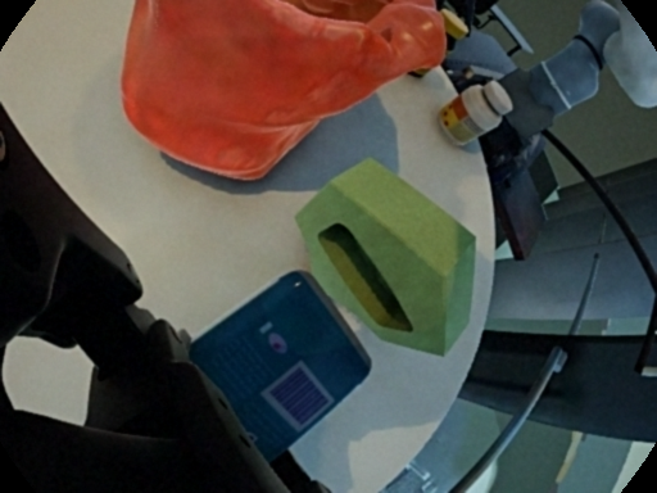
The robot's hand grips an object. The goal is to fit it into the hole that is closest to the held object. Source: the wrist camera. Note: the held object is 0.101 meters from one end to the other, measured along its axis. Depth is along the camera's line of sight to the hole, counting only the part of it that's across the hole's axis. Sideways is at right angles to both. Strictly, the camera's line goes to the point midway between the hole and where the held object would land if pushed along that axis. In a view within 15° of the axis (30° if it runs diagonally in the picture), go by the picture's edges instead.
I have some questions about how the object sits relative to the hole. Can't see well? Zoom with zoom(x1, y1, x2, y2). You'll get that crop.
zoom(250, 153, 590, 493)
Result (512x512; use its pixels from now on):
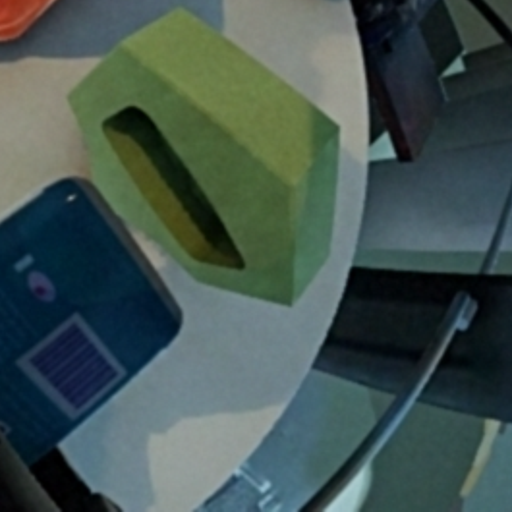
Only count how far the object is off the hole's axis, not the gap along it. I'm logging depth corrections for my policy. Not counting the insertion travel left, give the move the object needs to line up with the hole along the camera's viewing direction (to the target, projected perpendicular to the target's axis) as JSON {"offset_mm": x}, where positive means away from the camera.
{"offset_mm": 3.4}
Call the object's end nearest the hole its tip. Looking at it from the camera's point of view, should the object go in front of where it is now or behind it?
behind
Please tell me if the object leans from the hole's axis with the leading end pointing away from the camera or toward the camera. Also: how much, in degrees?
away, 5 degrees
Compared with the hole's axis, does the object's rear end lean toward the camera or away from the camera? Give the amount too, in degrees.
toward, 5 degrees
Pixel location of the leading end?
(121, 248)
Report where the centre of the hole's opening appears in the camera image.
(169, 194)
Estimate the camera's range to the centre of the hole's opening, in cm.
13.3 cm
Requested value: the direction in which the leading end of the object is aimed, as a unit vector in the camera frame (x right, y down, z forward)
[0.72, -0.52, 0.46]
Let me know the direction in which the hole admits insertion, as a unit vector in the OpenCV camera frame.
[0.73, -0.56, 0.39]
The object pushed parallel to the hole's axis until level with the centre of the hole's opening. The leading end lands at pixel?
(178, 198)
